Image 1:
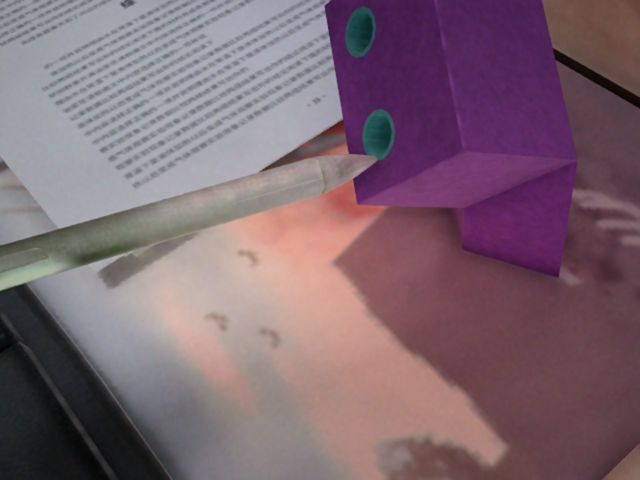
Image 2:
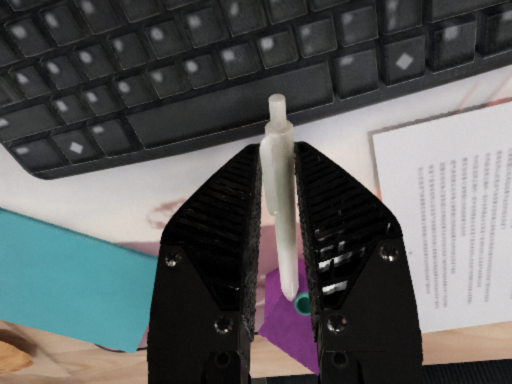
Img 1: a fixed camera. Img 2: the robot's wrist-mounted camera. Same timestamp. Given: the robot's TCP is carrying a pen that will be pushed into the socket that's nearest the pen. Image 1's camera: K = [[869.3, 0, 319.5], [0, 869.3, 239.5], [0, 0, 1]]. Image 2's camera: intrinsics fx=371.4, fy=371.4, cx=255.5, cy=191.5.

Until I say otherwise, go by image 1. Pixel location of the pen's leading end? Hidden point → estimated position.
(375, 158)
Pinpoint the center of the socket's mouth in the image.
(378, 135)
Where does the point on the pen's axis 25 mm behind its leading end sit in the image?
(290, 183)
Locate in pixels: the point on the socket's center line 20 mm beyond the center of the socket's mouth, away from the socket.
(318, 129)
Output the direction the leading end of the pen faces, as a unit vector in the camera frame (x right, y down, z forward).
[0.90, -0.29, 0.33]
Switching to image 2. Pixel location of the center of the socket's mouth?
(305, 303)
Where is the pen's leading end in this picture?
(290, 300)
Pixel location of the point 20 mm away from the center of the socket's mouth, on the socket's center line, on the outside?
(306, 301)
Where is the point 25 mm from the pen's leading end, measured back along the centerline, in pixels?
(289, 280)
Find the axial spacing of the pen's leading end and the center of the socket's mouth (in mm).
5
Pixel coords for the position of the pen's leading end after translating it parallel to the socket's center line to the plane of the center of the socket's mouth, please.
(290, 301)
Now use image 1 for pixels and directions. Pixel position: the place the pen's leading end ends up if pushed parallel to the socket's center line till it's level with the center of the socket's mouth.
(391, 159)
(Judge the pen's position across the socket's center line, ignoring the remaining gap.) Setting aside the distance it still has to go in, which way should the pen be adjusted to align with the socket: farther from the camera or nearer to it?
Farther
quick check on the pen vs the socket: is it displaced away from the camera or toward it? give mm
toward the camera, 7 mm
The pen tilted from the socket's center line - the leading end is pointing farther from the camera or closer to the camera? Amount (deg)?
13 degrees closer
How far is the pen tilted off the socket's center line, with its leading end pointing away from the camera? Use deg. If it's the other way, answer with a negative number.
-13
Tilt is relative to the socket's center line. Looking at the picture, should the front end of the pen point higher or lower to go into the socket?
lower
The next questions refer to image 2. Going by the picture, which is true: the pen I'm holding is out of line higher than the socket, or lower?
higher
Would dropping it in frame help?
Yes
